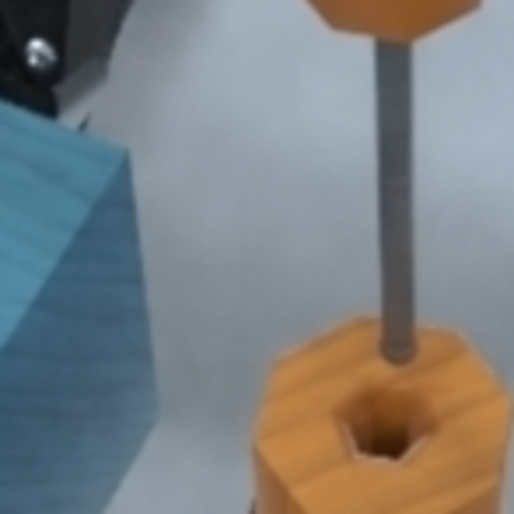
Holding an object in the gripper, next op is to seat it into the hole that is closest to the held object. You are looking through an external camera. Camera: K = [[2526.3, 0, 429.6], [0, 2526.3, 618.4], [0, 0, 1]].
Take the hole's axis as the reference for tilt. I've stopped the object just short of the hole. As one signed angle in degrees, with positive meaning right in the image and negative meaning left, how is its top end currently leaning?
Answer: -2°
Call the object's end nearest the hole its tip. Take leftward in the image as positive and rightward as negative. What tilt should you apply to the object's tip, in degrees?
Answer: 2°
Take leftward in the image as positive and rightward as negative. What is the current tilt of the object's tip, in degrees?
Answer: -2°
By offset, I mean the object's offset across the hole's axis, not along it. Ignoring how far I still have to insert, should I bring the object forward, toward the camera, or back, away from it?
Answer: I should bring it forward.
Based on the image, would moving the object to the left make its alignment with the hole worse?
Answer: No
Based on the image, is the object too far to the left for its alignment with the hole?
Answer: No
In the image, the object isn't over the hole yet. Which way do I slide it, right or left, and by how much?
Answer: Left, 1.1 mm
